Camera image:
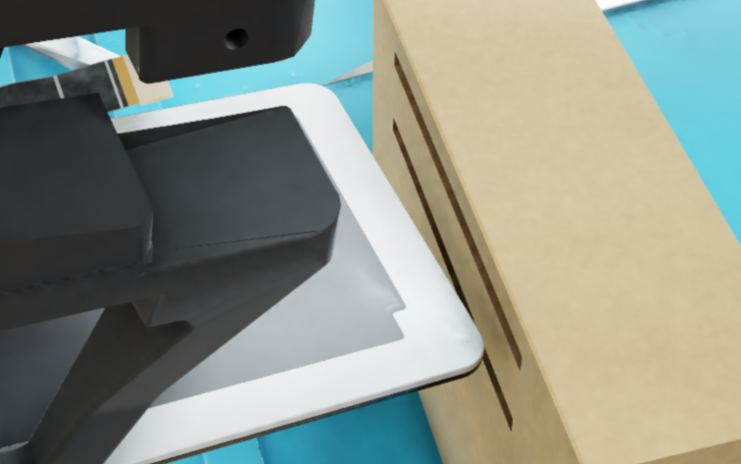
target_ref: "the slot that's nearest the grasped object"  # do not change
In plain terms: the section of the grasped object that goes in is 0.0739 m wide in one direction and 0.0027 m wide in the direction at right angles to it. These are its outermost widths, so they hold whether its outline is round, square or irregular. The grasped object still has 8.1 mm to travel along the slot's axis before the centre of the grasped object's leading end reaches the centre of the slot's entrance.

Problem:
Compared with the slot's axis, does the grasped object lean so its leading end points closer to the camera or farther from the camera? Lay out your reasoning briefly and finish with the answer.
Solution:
If it were straight, the grasped object would be seen about 79° from end-on
It's seen about 67° from end-on
Its rear end leans 79 - 67 = 12° closer to the camera, so its leading end points farther from the camera
Answer: farther

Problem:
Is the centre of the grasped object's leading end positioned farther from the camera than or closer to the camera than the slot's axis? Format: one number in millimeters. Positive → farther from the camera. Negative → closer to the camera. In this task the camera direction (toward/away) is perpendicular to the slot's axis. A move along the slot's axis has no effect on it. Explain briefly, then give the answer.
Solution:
Leading end at [403, 210], slot at [451, 195]
Gap along the axis ≈ 8.1 mm
Pushed straight in, it lands at [445, 201]
Its miss has a component of 6.6 px farther from the camera
Scale that way ≈ 1.26 px/mm
Offset = 6.6 / 1.26 = 5.2 mm
Answer: 5.2

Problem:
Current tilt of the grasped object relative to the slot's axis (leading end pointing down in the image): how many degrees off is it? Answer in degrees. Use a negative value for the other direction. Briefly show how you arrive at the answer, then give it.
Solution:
Leading end at [403, 210]
10 mm back along its center line: [353, 221]
If it were straight, that would be at [350, 221]
The difference has a component of 1.3 px down in the image
At about 5.55 px/mm, that's 1.3 / 5.55 = 0.2 mm
Its rear end leans asin(0.2 / 10) = 1° that way, so its leading end points up in the image
Answer: -1

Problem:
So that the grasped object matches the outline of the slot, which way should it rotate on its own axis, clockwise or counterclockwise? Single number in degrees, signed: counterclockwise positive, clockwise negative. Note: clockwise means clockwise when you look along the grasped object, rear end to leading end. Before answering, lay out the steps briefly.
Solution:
Across its leading end, its midline runs from [331, 90] to [490, 353]
Matched to the slot, that would run from [331, 88] to [489, 354]
So it's rolled about 1° counterclockwise
Answer: -1

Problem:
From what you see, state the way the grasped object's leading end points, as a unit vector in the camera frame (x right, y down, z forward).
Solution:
[0.91, -0.20, 0.37]
